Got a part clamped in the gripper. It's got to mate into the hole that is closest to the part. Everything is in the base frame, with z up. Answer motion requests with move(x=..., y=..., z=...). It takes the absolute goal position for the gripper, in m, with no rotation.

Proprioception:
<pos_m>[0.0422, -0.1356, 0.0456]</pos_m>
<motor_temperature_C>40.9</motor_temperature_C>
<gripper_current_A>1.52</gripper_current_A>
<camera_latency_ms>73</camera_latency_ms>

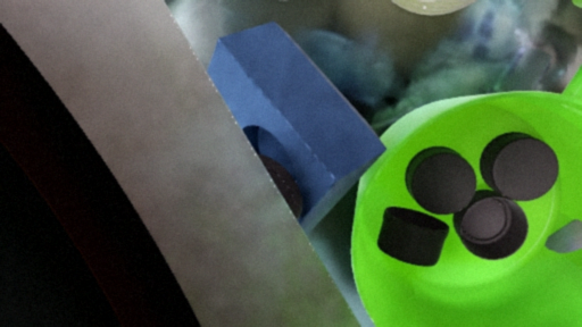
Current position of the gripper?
[0.0422, -0.1356, 0.0456]
